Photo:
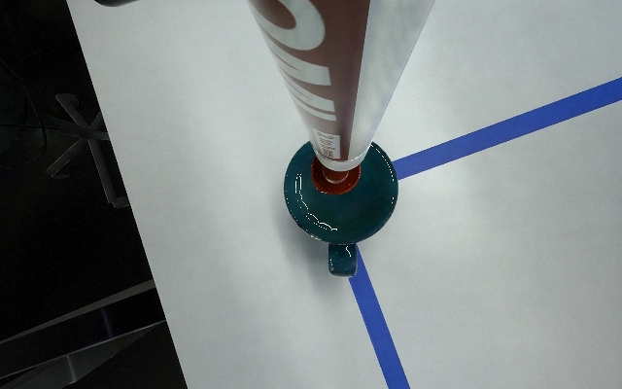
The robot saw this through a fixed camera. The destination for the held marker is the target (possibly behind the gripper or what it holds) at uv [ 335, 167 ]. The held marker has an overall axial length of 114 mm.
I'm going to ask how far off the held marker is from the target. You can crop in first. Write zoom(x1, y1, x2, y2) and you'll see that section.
zoom(290, 110, 420, 240)
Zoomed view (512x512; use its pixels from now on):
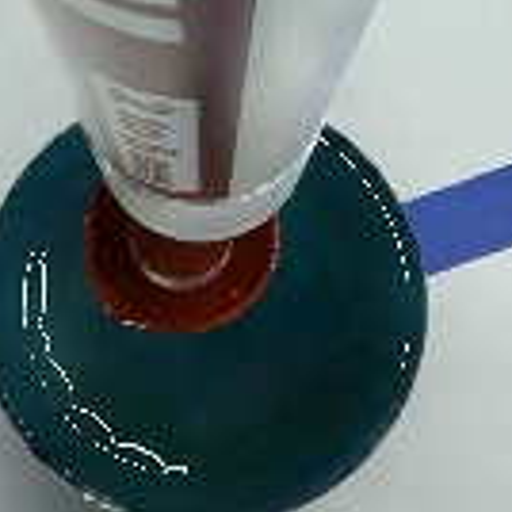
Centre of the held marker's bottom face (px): (202, 139)
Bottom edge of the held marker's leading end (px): (202, 242)
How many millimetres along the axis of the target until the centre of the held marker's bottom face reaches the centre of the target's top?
Unclear when looking along the axis: probably 0 to 5 mm. A side view would help.
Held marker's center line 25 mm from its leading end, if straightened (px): (208, 42)
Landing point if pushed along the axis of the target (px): (201, 144)
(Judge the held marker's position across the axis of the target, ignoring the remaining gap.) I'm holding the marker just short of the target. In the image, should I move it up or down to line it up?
down
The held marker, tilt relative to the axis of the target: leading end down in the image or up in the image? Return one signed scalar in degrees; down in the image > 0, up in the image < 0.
1
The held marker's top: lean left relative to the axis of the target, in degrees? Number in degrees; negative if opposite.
1
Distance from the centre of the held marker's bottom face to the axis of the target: 7.5 mm
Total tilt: 1°
